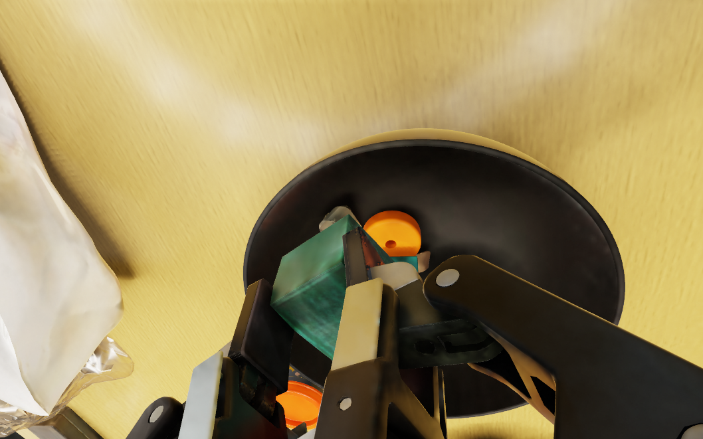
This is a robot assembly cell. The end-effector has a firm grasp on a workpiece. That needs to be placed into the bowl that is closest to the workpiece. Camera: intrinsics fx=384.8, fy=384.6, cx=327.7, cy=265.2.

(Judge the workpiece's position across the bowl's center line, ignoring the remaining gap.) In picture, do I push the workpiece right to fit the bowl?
Yes
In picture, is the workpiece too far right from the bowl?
No
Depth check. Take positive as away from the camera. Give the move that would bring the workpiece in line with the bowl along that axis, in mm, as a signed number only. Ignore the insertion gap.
+33.3
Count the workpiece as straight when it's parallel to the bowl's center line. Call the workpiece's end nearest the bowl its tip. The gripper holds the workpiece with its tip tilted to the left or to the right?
The tip is tilted to the left.
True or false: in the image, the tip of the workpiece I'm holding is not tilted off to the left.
False
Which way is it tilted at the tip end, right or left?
left
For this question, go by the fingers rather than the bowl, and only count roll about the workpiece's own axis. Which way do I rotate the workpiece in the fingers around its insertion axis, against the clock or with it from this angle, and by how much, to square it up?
With the clock, 9°
